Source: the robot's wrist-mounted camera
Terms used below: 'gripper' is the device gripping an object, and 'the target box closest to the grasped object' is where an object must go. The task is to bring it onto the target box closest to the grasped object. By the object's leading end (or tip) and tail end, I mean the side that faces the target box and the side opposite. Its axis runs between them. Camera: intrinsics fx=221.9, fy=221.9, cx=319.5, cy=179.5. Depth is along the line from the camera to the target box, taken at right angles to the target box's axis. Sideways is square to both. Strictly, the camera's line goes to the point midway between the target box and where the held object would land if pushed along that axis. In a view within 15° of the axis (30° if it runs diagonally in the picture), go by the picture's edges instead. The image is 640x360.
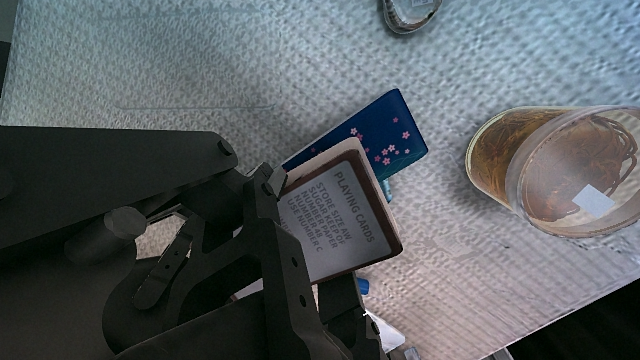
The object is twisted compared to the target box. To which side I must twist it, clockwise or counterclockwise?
Counterclockwise

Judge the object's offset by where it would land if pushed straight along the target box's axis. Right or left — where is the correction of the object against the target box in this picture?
Right

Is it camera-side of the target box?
No.

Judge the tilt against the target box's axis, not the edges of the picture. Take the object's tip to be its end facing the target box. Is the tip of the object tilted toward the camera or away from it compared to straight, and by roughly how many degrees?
Toward the camera, 6°

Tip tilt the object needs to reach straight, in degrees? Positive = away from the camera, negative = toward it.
+6°
